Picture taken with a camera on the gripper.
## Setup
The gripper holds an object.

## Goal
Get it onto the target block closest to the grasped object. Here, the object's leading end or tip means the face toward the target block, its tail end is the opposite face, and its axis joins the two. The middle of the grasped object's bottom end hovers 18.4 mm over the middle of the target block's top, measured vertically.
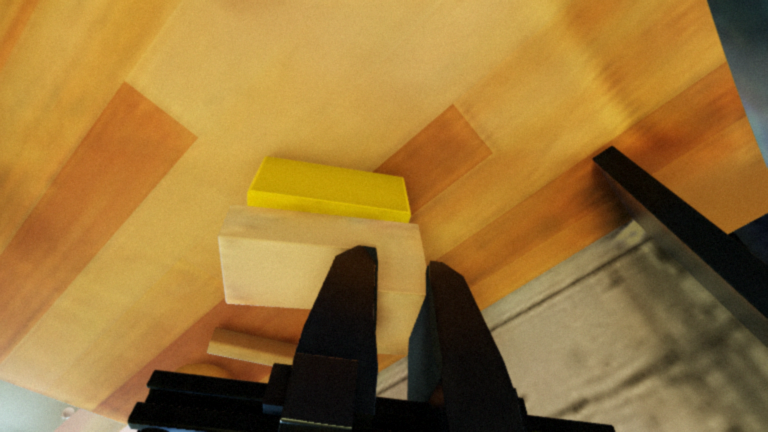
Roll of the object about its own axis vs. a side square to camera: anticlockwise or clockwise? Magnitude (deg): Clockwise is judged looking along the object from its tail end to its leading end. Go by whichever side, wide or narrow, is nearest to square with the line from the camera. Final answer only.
Clockwise, 1°
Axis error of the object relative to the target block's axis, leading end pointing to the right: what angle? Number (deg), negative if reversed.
-1
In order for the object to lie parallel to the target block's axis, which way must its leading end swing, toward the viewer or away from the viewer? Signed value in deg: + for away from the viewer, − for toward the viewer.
5
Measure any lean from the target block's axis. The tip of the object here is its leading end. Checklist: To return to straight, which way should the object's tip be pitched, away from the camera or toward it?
The tip should be pitched 5° away from the camera.
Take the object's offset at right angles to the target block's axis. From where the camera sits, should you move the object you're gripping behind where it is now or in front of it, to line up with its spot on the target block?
Behind
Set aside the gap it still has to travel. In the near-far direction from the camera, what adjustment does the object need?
Move it farther from the camera.
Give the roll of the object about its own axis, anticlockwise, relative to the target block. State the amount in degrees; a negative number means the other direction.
1
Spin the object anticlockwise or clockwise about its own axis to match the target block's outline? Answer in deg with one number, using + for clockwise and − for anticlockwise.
1
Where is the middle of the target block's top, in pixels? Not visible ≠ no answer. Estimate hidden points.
[327, 234]
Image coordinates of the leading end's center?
[324, 247]
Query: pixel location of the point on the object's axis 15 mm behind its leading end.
[321, 282]
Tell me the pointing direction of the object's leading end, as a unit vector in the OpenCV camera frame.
[-0.05, -0.63, 0.78]
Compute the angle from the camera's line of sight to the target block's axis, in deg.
37°
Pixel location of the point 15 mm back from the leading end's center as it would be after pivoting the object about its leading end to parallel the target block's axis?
[320, 279]
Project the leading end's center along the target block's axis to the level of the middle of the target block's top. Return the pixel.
[328, 216]
